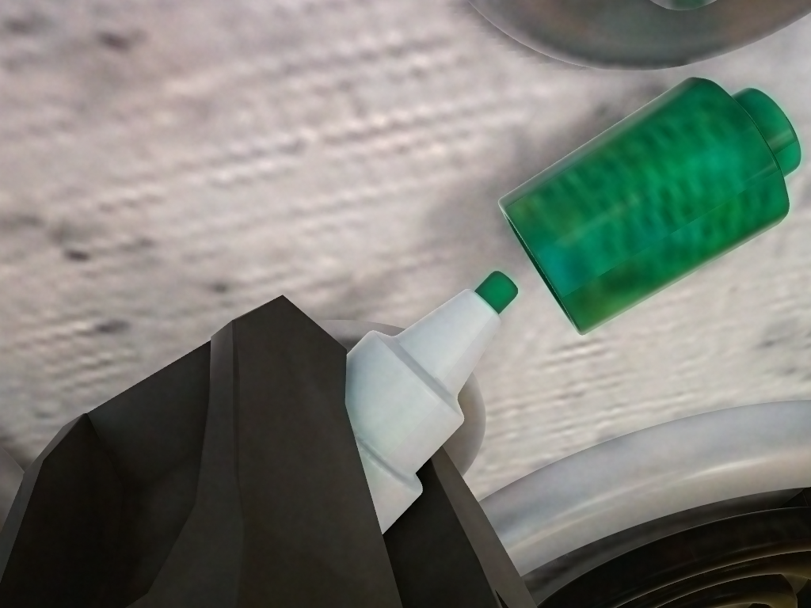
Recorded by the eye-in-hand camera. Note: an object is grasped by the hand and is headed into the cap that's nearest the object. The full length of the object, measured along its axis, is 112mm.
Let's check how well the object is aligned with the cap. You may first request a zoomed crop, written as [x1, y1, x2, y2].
[240, 130, 610, 500]
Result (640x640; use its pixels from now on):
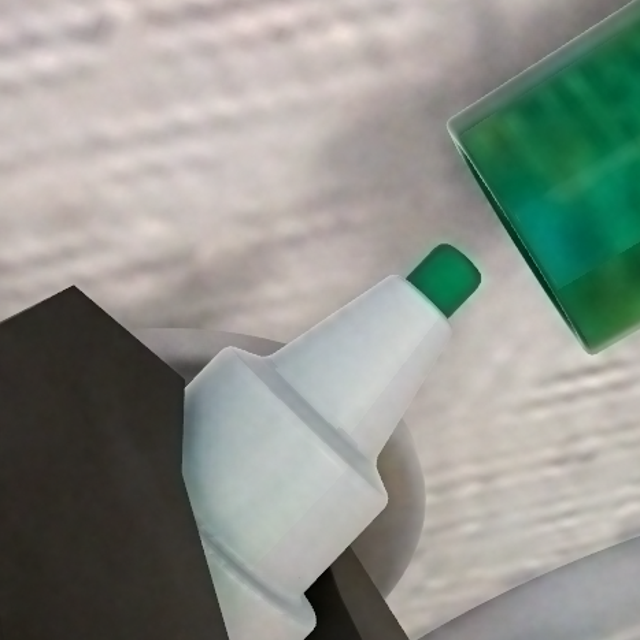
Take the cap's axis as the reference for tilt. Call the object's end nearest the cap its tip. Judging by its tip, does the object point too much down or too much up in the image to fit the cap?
up
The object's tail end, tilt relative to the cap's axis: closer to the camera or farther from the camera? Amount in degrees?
Closer, 9°
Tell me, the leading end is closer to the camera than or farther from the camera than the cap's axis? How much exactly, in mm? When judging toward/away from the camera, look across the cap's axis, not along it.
Can't tell exactly from this view: probably between 9.0 mm closer and 3.0 mm farther. A closer look or another angle would help.
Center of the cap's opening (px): [516, 240]
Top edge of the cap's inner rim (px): [456, 144]
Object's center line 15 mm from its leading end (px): [293, 437]
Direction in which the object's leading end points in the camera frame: [0.69, -0.72, 0.02]
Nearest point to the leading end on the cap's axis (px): [471, 267]
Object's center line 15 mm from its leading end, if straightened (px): [257, 384]
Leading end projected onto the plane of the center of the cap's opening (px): [511, 230]
